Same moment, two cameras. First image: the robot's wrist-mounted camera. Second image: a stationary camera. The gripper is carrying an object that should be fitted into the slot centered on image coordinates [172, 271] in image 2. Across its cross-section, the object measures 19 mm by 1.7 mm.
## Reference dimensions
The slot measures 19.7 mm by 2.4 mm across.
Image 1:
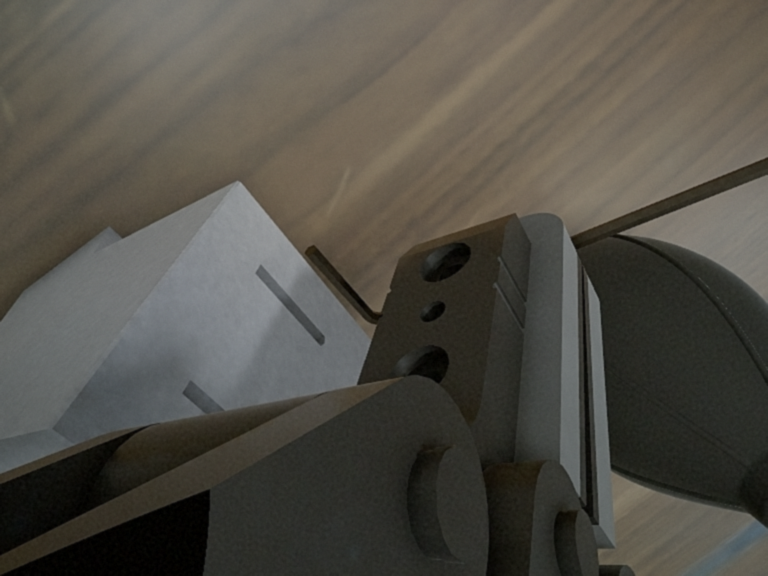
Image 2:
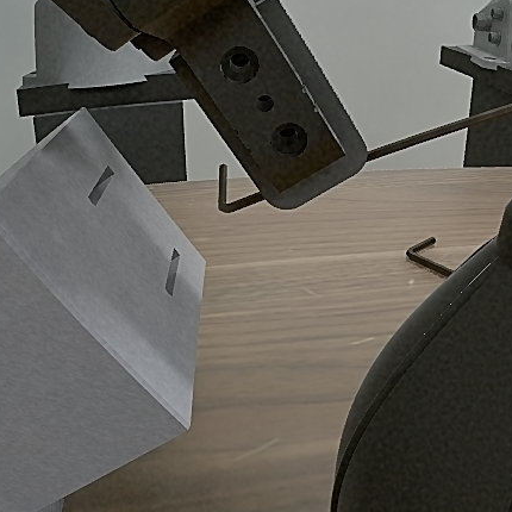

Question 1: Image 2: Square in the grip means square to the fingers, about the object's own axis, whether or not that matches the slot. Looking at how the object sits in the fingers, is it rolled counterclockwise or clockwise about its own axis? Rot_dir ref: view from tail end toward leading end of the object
Counterclockwise
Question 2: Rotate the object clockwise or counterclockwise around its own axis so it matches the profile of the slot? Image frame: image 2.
Clockwise
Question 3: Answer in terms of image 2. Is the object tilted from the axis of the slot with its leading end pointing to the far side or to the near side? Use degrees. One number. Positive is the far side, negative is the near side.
-3
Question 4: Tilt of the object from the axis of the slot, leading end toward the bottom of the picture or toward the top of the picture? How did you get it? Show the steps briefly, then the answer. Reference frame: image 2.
Leading end at (217, 190)
50 mm back along its center line: (433, 111)
If it were straight, that would be at (415, 70)
The difference has a component of 44.5 px toward the bottom of the picture
At about 4.64 px/mm, that's 44.5 / 4.64 = 9.6 mm
Its tail end leans asin(9.6 / 50) = 11° that way, so its leading end points toward the top of the picture
Final answer: Up
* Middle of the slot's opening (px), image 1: (292, 307)
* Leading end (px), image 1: (338, 292)
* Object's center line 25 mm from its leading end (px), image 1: (496, 224)
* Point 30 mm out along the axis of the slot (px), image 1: (437, 262)
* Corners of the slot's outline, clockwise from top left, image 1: (260, 264), (326, 338), (322, 347), (255, 273)
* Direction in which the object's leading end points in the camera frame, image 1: [-0.86, 0.36, 0.37]
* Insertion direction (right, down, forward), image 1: [-0.82, 0.25, 0.52]
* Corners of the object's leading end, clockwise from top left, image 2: (215, 166), (218, 172), (219, 217), (216, 211)
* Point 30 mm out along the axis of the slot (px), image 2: (285, 199)
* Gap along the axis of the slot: 17.8 mm
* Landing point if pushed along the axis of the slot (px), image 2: (153, 233)
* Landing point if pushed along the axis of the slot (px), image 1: (254, 319)
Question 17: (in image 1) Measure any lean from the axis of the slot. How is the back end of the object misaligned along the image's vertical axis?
Tilted up
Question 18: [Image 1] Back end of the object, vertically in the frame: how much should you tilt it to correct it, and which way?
5°, down
